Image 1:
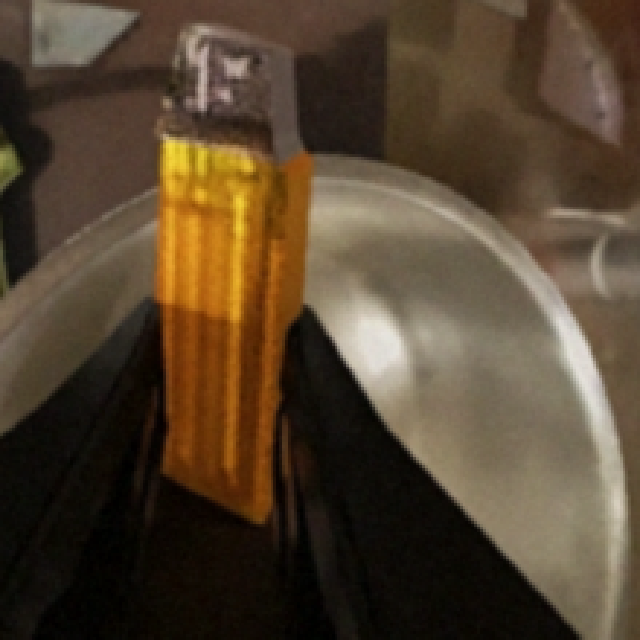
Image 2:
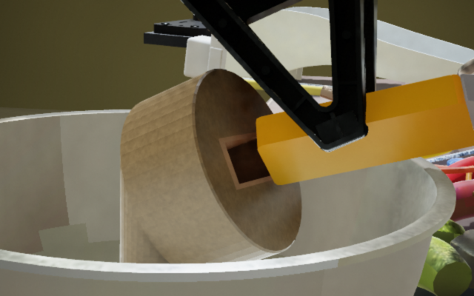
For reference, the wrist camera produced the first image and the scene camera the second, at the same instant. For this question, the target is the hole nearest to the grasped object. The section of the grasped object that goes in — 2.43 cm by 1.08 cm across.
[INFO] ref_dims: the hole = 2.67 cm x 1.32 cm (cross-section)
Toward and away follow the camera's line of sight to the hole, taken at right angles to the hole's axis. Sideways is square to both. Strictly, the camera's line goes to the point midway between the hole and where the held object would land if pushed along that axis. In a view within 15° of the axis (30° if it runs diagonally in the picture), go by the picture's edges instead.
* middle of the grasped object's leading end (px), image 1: (216, 474)
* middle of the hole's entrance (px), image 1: (228, 486)
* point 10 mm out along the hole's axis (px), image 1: (244, 448)
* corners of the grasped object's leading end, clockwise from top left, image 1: (181, 426), (282, 480), (258, 532), (149, 468)
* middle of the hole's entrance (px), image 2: (251, 158)
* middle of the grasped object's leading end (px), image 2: (264, 153)
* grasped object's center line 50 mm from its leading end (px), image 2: (423, 116)
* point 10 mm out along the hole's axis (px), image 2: (279, 147)
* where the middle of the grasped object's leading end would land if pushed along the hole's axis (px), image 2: (256, 156)
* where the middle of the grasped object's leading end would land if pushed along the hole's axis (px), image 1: (211, 485)
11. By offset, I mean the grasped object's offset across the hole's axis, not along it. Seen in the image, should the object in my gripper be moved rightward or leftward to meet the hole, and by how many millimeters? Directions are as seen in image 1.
Rightward, 2.9 mm
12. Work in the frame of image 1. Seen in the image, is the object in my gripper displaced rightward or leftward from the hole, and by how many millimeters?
Leftward, 2.9 mm
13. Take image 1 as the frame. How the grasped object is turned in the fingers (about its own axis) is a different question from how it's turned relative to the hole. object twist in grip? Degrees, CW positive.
+26°
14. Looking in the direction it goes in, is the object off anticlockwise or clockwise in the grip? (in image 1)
clockwise
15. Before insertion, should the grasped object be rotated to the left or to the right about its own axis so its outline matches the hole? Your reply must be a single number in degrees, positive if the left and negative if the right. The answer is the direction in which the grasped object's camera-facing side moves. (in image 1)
-34
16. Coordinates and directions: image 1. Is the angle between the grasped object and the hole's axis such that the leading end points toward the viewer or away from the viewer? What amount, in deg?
toward, 1°
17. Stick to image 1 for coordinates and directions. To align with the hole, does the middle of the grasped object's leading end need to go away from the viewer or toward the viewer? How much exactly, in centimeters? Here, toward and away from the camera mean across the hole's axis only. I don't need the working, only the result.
away, 0.17 cm
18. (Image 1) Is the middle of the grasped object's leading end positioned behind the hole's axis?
no
